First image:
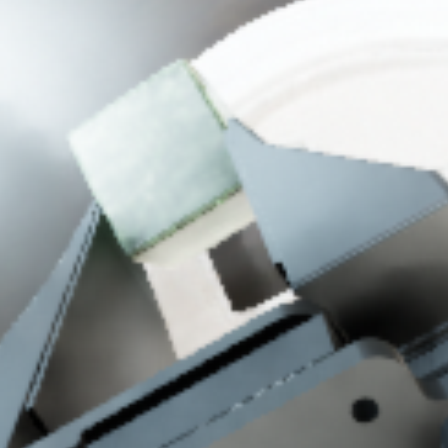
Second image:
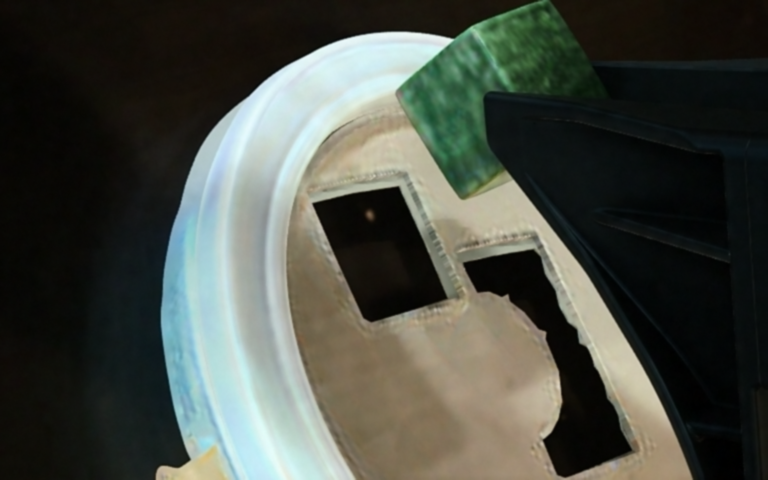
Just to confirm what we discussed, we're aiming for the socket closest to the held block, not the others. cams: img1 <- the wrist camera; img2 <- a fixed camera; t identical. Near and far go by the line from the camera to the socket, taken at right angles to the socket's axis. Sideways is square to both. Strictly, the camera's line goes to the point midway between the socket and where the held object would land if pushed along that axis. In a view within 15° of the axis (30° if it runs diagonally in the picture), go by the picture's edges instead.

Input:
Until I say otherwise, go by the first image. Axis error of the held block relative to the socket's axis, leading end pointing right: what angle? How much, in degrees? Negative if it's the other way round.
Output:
+4
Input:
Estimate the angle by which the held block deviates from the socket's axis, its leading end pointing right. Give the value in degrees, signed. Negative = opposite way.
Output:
+4
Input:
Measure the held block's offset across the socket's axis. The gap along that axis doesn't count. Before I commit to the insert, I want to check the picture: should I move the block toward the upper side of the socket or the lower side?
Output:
Move it toward the lower side in the picture.
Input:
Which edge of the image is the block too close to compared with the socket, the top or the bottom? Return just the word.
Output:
top
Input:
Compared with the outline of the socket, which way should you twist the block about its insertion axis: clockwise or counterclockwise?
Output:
Twist it clockwise.
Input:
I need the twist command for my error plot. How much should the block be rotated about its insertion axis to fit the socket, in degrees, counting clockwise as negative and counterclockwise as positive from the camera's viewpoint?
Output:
-6°
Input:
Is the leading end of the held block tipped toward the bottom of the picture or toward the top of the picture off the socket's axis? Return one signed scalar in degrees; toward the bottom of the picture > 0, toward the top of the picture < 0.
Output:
+1
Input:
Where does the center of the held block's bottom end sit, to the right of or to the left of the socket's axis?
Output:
Left
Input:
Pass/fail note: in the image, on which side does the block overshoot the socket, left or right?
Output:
Left
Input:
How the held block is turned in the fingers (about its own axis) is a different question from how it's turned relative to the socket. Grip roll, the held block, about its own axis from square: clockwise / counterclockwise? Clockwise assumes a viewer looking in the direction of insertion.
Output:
Counterclockwise
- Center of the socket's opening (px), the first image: (268, 225)
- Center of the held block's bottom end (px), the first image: (196, 180)
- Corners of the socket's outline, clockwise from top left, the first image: (181, 195), (302, 137), (362, 257), (233, 317)
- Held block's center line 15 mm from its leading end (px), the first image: (177, 168)
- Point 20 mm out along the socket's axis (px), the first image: (257, 217)
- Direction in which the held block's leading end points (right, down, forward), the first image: [0.32, 0.29, 0.90]
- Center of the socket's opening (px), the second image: (385, 244)
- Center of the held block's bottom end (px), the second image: (464, 132)
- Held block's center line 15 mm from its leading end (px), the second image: (506, 98)
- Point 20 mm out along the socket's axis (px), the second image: (441, 207)
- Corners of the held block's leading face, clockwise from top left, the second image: (389, 92), (469, 62), (537, 170), (459, 205)
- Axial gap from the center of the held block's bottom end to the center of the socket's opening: 41.1 mm
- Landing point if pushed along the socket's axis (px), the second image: (348, 211)
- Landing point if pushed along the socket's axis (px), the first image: (229, 202)
